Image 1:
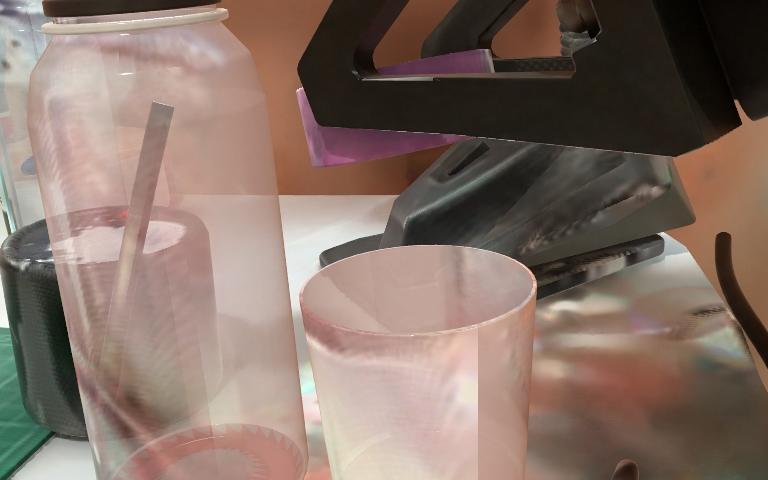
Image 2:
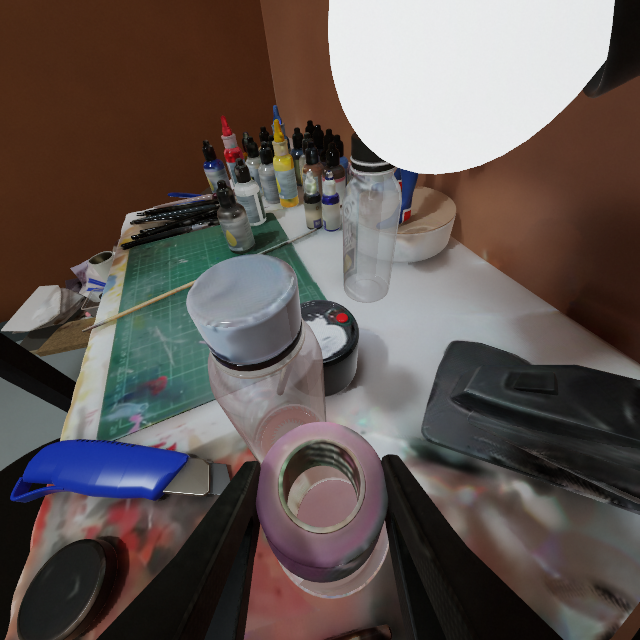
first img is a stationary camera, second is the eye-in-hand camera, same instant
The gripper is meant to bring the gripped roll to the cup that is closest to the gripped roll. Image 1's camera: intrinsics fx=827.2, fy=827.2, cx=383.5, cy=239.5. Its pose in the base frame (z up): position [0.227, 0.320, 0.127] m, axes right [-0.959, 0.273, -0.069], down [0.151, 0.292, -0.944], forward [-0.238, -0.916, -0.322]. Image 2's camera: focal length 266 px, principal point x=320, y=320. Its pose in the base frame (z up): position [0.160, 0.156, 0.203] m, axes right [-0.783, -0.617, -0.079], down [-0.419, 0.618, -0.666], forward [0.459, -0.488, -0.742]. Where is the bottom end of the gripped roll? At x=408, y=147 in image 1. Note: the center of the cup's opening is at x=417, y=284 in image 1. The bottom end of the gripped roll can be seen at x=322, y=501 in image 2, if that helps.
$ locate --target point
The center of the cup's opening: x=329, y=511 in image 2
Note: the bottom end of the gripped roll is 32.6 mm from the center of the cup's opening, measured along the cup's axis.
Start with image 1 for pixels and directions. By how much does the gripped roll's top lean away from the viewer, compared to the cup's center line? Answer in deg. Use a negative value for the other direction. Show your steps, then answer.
Leading end at x=408, y=147
10 mm back along its center line: x=399, y=102
If it were straight, that would be at x=405, y=102
The difference has a component of 1.3 px away from the viewer
At about 0.77 px/mm, that's 1.3 / 0.77 = 1.7 mm
Its top leans asin(1.7 / 10) = 10° that way, so its leading end points toward the viewer
So: +10
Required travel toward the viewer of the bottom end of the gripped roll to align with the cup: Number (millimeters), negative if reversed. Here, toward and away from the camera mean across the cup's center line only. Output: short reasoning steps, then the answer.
Leading end at x=408, y=147, cup at x=417, y=284
Gap along the axis ≈ 32.6 mm
Pushed straight in, it lands at x=416, y=285
Its miss has a component of 1.7 px toward the viewer
Scale that way ≈ 1.62 px/mm
Offset = 1.7 / 1.62 = 1.0 mm
So: -1.0
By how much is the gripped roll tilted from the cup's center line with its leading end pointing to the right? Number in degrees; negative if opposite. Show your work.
Leading end at x=408, y=147
10 mm back along its center line: x=399, y=102
If it were straight, that would be at x=405, y=102
The difference has a component of 6.4 px to the left
At about 4.64 px/mm, that's 6.4 / 4.64 = 1.4 mm
Its top leans asin(1.4 / 10) = 8° that way, so its leading end points to the right
So: +8
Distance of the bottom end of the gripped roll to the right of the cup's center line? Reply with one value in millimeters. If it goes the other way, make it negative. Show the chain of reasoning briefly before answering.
Leading end at x=408, y=147, cup at x=417, y=284
Gap along the axis ≈ 32.6 mm
Pushed straight in, it lands at x=416, y=285
Its miss has a component of 0.5 px to the left
Scale that way ≈ 4.31 px/mm
Offset = 0.5 / 4.31 = 0.1 mm
So: -0.1
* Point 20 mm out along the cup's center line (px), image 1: x=412, y=201
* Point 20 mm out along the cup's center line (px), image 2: x=327, y=505
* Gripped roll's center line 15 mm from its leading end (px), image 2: x=321, y=482
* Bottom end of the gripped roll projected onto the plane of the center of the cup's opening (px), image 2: x=327, y=513
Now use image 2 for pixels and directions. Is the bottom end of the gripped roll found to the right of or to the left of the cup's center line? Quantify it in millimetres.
Left, 0.9 mm
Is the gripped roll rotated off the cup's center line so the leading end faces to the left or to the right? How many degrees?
Left, 3°
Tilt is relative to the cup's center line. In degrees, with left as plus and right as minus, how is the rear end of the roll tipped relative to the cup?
-3°
